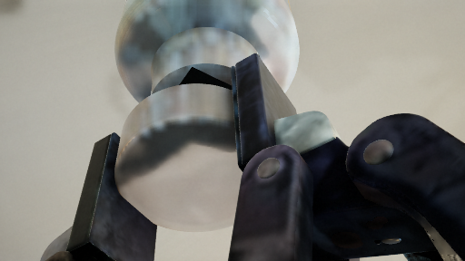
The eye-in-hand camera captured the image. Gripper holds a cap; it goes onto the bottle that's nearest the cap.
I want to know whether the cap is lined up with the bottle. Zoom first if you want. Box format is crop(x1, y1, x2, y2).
crop(90, 11, 340, 261)
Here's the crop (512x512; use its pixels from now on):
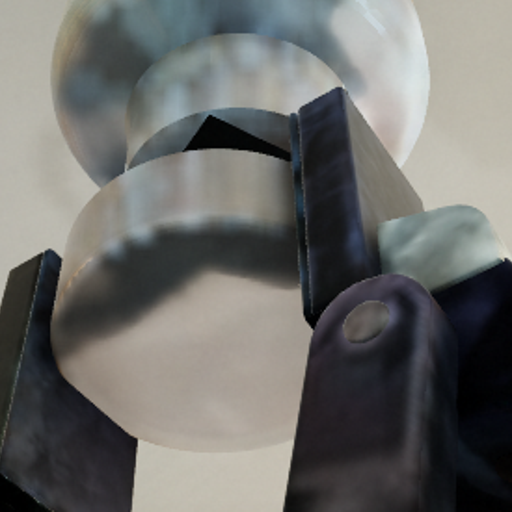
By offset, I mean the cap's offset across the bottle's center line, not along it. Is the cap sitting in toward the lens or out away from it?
out
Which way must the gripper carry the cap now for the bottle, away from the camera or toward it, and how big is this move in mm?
Toward the camera, 4 mm.
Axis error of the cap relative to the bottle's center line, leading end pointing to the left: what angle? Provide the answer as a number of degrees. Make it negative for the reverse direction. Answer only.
1
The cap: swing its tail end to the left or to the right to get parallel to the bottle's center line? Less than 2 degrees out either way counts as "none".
none
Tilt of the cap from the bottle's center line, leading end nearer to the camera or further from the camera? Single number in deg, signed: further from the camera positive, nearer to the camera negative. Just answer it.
4
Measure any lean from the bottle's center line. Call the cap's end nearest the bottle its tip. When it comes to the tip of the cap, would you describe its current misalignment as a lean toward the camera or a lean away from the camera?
Away
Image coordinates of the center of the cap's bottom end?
[219, 276]
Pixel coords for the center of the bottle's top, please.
[239, 202]
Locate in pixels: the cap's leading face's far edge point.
[218, 382]
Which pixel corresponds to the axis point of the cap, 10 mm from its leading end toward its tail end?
[219, 331]
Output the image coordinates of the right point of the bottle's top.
[357, 205]
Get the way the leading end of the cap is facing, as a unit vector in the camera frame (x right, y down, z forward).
[-0.05, -0.63, 0.77]
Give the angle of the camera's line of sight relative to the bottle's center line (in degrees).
41
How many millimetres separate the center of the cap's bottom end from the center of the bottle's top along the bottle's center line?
10 mm
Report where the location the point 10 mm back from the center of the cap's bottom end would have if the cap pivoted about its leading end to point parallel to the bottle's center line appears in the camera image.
[217, 336]
